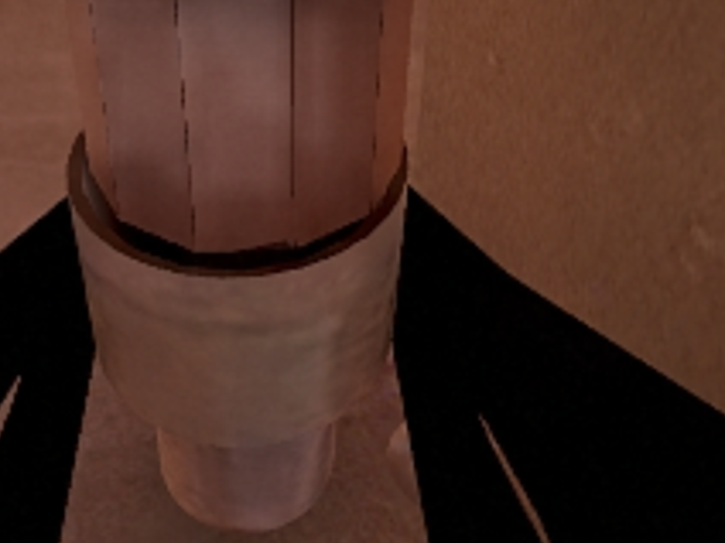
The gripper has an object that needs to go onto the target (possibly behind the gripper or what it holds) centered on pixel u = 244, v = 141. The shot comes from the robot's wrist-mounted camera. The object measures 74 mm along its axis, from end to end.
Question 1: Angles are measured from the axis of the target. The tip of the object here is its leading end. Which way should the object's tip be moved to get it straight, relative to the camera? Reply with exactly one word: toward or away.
away
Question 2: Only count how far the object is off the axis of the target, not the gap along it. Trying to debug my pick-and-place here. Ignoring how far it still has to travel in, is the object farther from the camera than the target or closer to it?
Farther
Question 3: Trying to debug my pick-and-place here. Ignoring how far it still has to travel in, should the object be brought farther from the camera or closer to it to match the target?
Closer
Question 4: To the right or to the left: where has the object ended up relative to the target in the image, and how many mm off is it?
To the left, 1.0 mm
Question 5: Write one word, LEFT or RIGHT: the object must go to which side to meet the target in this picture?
RIGHT
